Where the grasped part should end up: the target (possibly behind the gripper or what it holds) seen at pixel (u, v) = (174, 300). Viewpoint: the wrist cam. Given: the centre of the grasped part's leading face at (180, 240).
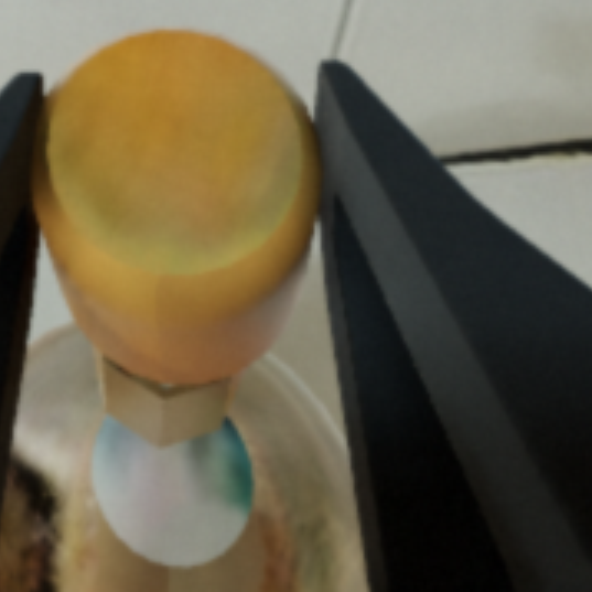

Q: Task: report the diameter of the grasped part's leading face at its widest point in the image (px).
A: 264 px
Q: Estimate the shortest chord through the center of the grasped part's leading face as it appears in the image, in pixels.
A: 251 px
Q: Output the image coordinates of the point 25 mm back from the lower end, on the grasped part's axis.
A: (187, 155)
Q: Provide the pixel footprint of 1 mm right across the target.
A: 6.1
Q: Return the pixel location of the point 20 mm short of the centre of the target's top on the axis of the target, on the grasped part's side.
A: (179, 247)
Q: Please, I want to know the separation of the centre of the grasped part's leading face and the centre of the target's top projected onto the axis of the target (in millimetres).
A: 36.6 mm
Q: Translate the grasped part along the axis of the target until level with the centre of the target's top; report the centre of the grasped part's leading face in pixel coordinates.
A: (170, 342)
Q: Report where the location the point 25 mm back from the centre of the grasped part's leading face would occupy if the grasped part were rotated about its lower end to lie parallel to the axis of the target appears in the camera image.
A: (190, 144)
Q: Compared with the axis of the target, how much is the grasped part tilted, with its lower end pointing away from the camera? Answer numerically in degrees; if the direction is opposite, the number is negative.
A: 3
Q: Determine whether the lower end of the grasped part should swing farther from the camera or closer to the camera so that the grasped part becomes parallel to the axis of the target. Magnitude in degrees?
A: Closer, 3°
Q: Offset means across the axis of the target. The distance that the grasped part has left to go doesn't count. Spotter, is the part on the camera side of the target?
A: Yes
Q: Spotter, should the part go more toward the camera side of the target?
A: No
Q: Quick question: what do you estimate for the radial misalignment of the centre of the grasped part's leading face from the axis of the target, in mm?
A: 6.3 mm
